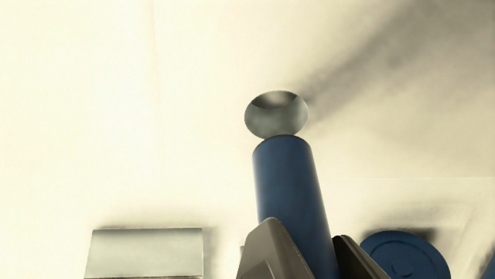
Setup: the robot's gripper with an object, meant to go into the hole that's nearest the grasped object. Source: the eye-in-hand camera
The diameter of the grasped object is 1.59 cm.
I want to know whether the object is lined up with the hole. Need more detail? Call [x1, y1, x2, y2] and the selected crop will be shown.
[140, 9, 410, 279]
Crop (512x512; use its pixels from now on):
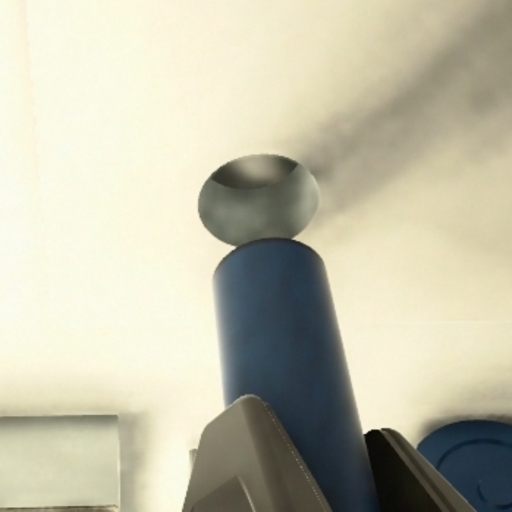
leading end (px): x=269, y=279
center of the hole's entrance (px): x=258, y=203
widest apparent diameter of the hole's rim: 122 px
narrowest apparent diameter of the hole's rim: 93 px
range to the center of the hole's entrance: 15.3 cm
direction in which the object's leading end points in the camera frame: [-0.06, -0.66, 0.75]
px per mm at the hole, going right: 7.0
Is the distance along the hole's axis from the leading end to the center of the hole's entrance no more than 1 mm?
no
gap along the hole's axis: 11.3 mm
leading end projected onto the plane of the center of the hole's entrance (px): x=260, y=225
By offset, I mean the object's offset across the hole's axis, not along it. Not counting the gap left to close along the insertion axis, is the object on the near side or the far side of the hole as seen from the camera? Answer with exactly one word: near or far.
far
